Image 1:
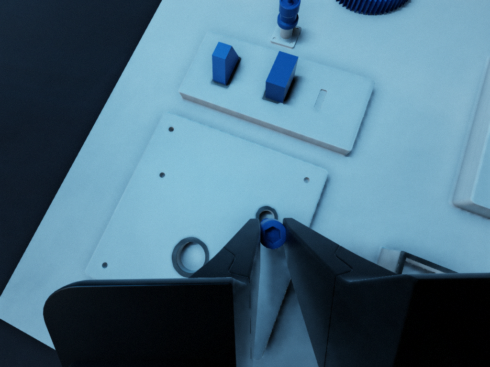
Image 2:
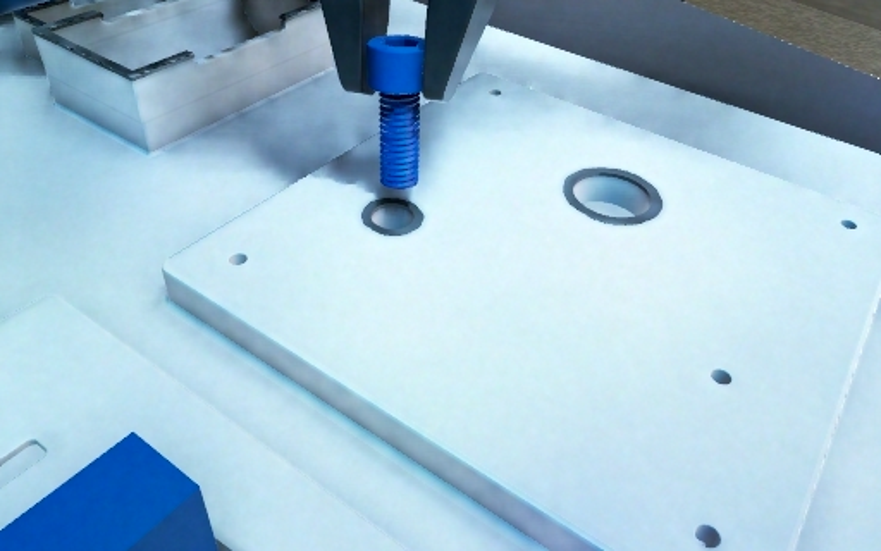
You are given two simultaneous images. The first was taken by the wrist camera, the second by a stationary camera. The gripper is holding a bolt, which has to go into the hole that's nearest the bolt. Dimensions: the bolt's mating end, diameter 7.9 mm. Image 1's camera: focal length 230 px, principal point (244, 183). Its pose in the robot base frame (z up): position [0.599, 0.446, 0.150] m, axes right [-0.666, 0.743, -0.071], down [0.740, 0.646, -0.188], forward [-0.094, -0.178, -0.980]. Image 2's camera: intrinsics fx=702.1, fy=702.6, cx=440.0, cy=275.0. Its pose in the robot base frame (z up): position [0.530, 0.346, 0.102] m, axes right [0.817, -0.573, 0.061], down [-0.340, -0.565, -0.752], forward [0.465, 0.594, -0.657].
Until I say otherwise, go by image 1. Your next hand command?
Swing the bolt's upper end 3° left and 9° toward the top of the picture, pivoting on its bottom. Move the bolt 4.6 mm toward the top of the picture. Then push it straight in.
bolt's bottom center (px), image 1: (267, 225)
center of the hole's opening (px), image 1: (266, 217)
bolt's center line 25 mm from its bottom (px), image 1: (272, 233)
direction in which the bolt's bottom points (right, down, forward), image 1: [0.01, 0.04, 1.00]
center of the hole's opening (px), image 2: (392, 216)
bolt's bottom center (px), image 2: (399, 182)
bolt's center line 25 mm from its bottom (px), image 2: (399, 58)
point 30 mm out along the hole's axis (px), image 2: (395, 78)
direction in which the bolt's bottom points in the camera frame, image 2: [-0.04, 0.85, 0.53]
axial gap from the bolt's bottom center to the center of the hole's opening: 5.3 mm
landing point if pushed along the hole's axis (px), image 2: (398, 203)
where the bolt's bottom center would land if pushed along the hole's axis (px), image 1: (266, 225)
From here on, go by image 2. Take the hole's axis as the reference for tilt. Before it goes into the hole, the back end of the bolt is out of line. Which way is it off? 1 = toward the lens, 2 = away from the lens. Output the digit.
2
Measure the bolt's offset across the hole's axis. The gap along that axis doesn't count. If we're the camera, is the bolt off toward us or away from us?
away from us
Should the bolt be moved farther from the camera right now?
No
